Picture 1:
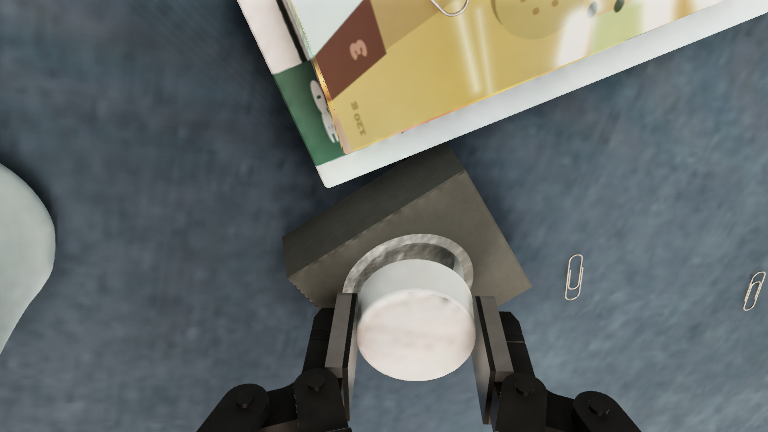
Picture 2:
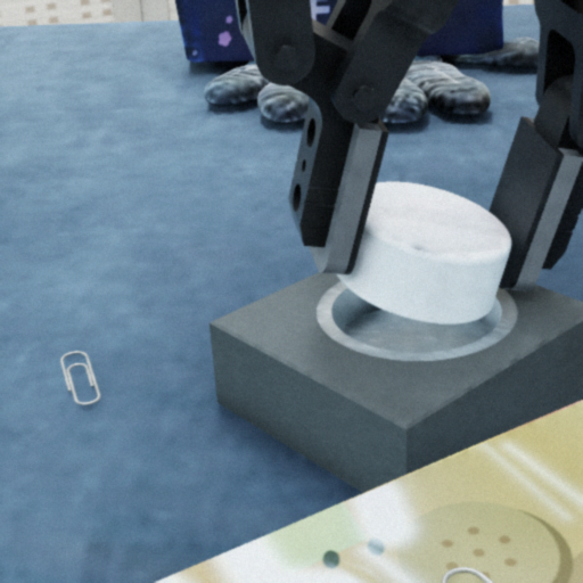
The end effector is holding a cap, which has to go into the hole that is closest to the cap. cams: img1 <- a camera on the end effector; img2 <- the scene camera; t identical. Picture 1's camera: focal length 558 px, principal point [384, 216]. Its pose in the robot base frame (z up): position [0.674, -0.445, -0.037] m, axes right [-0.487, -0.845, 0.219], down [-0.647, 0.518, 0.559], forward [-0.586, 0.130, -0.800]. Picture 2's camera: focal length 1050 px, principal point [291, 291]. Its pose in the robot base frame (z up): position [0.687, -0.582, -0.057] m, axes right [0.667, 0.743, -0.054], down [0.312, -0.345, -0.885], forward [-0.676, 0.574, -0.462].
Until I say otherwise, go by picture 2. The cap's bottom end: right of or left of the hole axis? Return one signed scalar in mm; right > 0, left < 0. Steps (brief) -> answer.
Leading end at [412, 279], hole at [415, 308]
Gap along the axis ≈ 7.3 mm
Pushed straight in, it lands at [412, 305]
Its miss has a component of 3.1 px left
Scale that way ≈ 4.07 px/mm
Offset = 3.1 / 4.07 = 0.8 mm
Answer: -0.8
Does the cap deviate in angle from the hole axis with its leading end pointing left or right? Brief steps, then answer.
Leading end at [412, 279]
10 mm back along its center line: [423, 243]
If it were straight, that would be at [412, 242]
The difference has a component of 11.2 px right
At about 4.2 px/mm, that's 11.2 / 4.2 = 2.7 mm
Its tail end leans asin(2.7 / 10) = 16° that way, so its leading end points left
Answer: Left
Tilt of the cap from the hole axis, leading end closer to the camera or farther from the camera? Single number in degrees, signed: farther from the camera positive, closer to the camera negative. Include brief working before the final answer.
Leading end at [412, 279]
10 mm back along its center line: [423, 243]
If it were straight, that would be at [412, 242]
The difference has a component of 0.1 px closer to the camera
At about 1.77 px/mm, that's 0.1 / 1.77 = 0.1 mm
Its tail end leans asin(0.1 / 10) = 1° that way, so its leading end points farther from the camera
Answer: 1
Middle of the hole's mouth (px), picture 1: [409, 288]
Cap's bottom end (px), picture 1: [414, 306]
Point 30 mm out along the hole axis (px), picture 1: [433, 350]
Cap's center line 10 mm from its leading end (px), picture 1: [415, 324]
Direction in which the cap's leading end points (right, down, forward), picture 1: [0.03, -0.50, 0.87]
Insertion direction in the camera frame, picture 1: [-0.22, -0.56, 0.80]
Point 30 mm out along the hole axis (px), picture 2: [415, 196]
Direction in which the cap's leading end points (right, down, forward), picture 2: [-0.21, 0.85, 0.48]
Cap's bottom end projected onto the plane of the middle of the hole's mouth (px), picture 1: [409, 292]
